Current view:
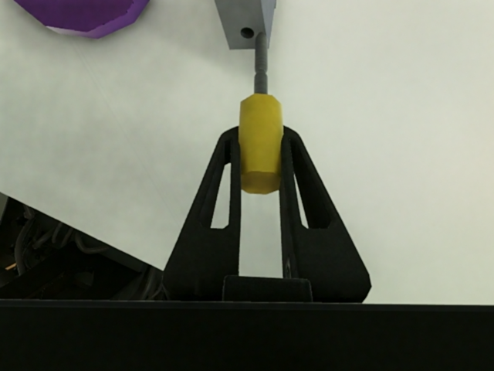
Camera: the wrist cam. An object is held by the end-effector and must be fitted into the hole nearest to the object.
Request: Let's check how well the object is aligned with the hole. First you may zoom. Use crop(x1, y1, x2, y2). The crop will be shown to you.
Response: crop(210, 0, 320, 110)
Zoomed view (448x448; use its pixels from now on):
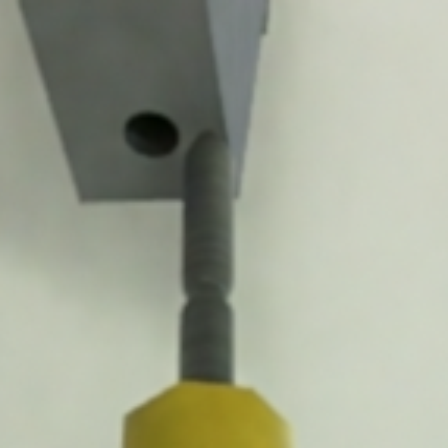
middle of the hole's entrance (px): (151, 135)
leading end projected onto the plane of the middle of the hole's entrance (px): (211, 123)
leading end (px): (208, 141)
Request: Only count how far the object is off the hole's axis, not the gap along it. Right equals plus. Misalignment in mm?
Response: 7.0 mm
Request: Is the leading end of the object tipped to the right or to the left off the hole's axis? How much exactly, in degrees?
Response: 5° left
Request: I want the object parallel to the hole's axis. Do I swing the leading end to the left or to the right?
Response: right
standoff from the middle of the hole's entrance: 2.9 mm
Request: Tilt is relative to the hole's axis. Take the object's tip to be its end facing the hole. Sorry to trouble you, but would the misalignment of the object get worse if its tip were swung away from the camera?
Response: Yes
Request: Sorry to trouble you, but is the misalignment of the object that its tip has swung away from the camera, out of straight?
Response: Yes
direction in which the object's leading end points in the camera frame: [0.03, -0.88, 0.48]
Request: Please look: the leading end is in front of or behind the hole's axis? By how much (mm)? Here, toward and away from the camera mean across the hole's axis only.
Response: 3.5 mm in front
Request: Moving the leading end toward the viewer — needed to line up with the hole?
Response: no
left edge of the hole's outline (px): (123, 129)
